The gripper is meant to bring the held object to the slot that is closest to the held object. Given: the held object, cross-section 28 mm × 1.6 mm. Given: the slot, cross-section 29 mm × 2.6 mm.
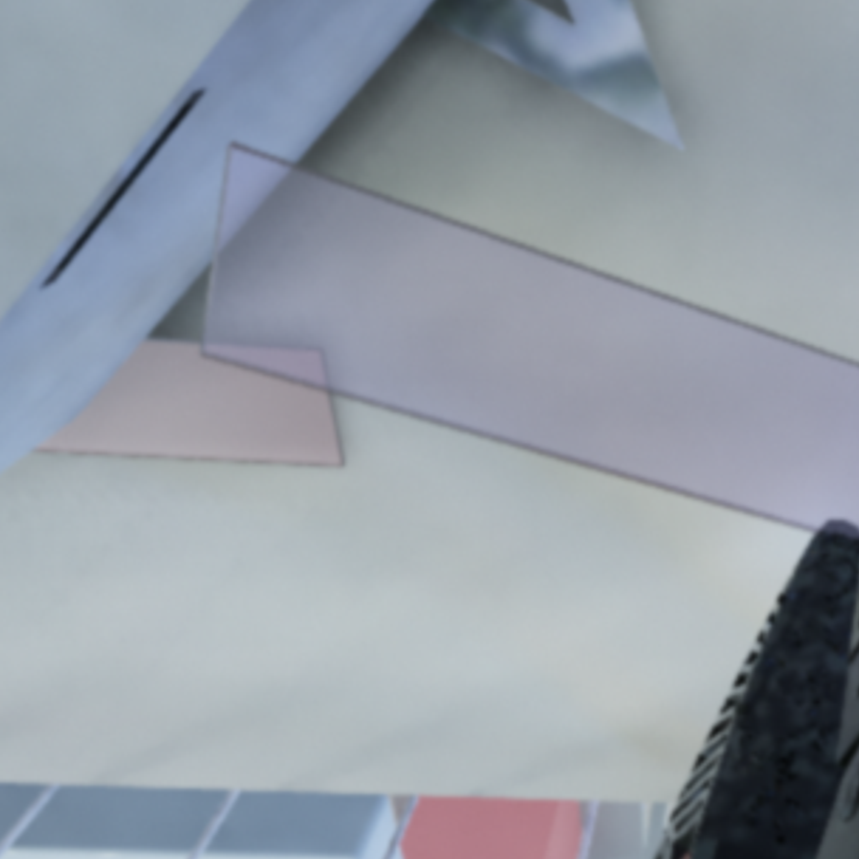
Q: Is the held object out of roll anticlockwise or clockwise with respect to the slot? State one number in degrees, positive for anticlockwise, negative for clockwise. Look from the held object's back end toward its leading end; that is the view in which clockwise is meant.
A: 0

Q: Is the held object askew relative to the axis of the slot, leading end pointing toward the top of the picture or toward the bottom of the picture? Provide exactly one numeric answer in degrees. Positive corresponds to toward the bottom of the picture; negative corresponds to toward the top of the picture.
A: +24

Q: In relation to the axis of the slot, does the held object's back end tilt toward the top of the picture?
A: yes

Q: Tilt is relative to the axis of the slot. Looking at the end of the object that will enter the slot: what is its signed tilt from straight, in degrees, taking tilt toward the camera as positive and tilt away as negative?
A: -9°

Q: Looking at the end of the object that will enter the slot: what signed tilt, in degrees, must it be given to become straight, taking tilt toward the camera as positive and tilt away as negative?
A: 9°
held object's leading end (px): [215, 254]
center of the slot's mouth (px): [119, 192]
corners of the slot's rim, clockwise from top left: [182, 107], [195, 102], [63, 269], [49, 277]
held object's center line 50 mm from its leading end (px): [623, 384]
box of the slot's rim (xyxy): [49, 102, 195, 277]
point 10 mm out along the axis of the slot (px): [198, 255]
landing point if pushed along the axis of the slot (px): [125, 181]
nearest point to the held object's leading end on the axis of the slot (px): [208, 264]
